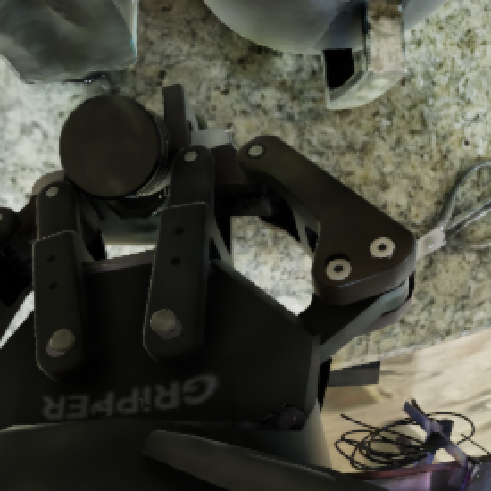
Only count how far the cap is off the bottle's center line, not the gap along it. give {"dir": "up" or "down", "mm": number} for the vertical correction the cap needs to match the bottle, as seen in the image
{"dir": "down", "mm": 13.0}

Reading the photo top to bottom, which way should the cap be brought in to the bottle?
Toward the bottom

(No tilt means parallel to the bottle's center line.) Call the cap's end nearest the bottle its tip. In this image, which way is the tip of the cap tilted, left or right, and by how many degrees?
Right, 10 degrees

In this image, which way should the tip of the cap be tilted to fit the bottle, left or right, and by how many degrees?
Left, 10 degrees

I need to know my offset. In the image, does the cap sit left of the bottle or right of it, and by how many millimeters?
Right of it, 2.4 mm

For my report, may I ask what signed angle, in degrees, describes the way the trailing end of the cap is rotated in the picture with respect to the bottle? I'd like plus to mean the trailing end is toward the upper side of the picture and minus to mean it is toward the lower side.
+2°
